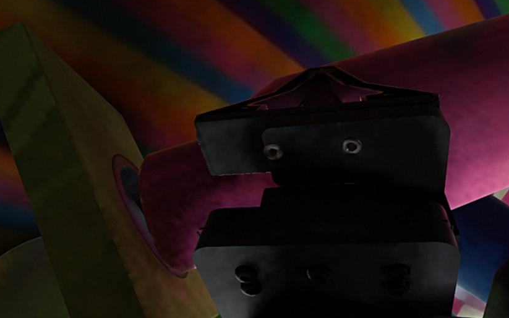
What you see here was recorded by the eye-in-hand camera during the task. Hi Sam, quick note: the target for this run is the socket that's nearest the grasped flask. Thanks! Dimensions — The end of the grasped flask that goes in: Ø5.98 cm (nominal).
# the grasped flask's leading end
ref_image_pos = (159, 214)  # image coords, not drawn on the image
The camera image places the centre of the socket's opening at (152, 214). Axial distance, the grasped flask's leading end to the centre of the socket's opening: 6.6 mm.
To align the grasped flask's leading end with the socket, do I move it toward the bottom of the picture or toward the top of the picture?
up
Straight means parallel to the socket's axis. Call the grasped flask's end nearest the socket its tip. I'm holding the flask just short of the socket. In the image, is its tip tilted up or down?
Up
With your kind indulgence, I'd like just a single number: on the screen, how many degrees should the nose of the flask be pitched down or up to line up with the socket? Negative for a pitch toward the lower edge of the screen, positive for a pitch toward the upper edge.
-12°
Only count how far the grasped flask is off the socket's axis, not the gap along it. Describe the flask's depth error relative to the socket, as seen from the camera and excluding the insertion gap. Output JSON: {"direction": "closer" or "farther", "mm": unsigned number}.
{"direction": "closer", "mm": 18.5}
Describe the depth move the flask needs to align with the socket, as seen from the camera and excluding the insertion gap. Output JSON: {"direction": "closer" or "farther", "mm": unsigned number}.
{"direction": "farther", "mm": 18.5}
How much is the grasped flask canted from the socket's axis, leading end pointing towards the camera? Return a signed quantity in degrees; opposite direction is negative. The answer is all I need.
-1
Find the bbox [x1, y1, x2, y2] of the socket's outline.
[120, 165, 181, 265]
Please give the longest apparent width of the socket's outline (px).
113
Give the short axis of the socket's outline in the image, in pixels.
28
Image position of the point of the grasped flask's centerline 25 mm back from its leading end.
(208, 197)
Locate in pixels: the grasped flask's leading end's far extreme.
(169, 208)
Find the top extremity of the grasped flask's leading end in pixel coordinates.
(142, 161)
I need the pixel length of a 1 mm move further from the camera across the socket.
0.5
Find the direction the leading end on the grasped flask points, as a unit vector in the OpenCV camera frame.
[-0.94, 0.30, -0.18]
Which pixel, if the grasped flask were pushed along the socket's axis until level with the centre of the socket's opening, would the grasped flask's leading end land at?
(146, 221)
